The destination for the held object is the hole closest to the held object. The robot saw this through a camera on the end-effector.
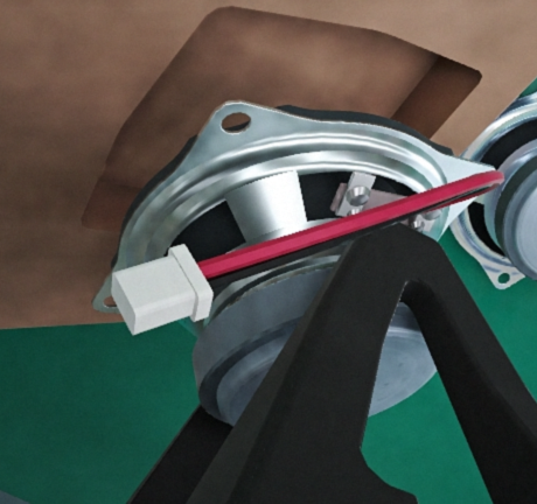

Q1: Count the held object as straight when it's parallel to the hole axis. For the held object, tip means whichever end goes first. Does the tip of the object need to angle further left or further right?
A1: Further left
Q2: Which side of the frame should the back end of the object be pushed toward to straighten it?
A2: Right
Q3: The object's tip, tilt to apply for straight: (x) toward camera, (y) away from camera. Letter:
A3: x
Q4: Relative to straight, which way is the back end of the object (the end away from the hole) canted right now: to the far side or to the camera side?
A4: Camera side
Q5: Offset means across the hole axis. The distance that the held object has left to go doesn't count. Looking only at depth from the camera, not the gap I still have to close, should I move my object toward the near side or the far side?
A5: Toward the near side.
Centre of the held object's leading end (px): (289, 228)
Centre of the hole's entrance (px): (280, 151)
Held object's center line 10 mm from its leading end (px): (301, 269)
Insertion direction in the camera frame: [-0.30, -0.85, 0.43]
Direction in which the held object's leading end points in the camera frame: [-0.25, -0.82, 0.52]
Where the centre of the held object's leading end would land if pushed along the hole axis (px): (266, 158)
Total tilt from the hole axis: 7 degrees
